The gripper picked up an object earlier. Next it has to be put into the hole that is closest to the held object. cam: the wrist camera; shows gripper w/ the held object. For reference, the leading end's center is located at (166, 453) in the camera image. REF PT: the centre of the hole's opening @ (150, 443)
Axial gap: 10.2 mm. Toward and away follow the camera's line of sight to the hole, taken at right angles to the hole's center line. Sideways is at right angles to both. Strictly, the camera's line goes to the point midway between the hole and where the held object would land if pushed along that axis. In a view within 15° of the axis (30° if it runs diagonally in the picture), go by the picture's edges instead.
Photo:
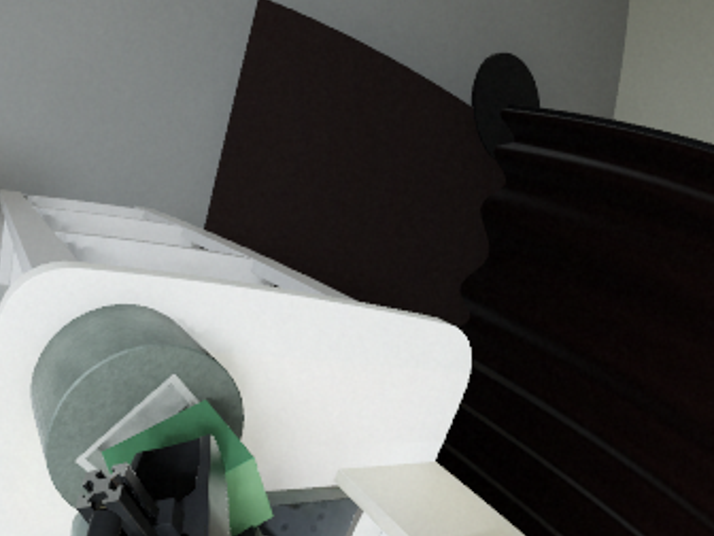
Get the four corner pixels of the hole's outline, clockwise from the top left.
(84, 458), (171, 382), (212, 428), (132, 497)
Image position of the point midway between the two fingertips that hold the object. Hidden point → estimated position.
(205, 488)
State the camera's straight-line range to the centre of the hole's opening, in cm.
18.6 cm
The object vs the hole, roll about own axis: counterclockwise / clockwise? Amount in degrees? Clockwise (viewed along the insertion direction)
17° clockwise
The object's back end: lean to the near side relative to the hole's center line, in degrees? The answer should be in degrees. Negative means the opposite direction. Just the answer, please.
+1
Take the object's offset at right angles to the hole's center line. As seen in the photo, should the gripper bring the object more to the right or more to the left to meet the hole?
It should bring it more to the left.
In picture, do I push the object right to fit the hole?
No
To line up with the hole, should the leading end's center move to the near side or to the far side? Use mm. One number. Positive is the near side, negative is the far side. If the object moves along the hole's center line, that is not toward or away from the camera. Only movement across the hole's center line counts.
-0.2
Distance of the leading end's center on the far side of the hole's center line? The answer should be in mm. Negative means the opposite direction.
-0.2
